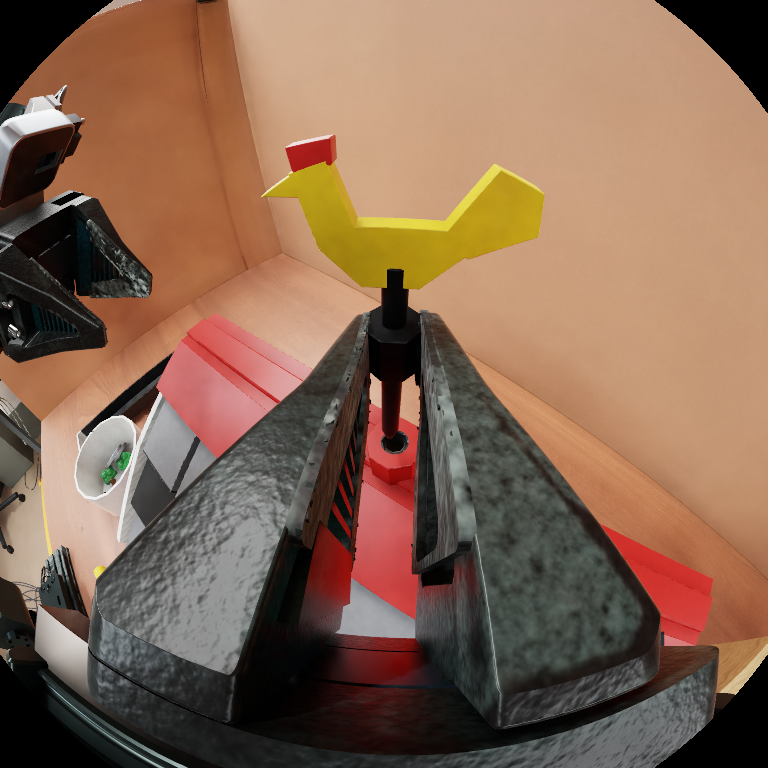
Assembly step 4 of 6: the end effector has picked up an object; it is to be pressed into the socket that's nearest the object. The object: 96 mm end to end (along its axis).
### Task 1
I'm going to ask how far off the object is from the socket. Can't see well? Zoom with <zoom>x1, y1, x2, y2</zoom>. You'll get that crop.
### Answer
<zoom>330, 370, 430, 470</zoom>
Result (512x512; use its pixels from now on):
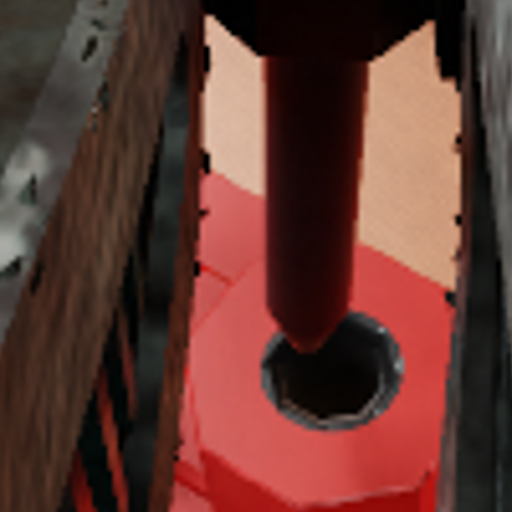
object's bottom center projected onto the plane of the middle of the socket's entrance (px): (310, 390)
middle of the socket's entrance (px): (331, 368)
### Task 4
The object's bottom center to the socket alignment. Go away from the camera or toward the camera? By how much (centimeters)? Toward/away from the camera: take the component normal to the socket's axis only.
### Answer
away, 0.17 cm
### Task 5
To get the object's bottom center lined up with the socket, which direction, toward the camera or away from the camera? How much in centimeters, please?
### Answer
away, 0.17 cm
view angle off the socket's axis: 29 deg
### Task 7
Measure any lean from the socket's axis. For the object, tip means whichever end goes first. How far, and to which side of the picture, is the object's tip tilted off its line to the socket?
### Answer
4° to the left
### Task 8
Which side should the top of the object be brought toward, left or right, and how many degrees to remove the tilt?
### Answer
Left, 4°
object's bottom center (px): (306, 338)
